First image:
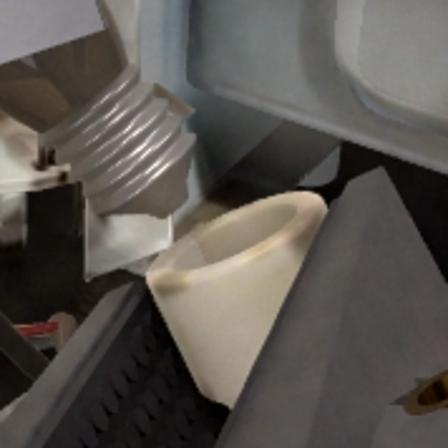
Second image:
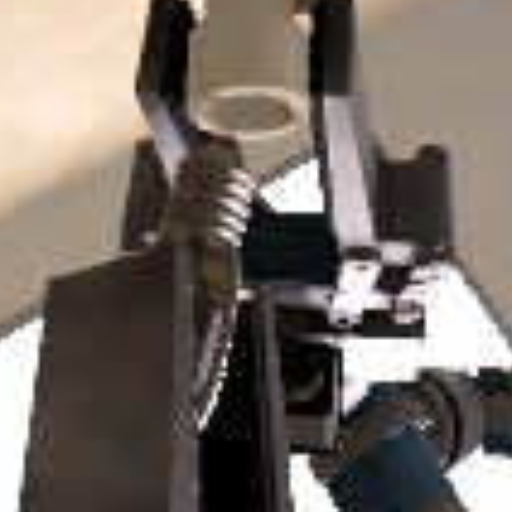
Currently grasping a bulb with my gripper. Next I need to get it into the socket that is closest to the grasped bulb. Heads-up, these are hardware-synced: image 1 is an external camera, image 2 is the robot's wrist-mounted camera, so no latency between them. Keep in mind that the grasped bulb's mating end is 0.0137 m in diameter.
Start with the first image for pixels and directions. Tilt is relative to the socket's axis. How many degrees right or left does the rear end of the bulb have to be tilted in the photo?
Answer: 14° right.

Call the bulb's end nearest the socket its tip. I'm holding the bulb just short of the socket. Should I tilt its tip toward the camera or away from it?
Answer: Away from the camera.

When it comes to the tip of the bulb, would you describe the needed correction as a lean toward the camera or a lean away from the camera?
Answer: Away

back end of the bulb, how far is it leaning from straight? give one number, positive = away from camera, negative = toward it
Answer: +3°

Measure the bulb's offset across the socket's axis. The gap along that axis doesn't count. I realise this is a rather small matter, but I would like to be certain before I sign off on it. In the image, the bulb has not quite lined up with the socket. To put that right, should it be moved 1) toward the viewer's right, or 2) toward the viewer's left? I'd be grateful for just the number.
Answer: 1
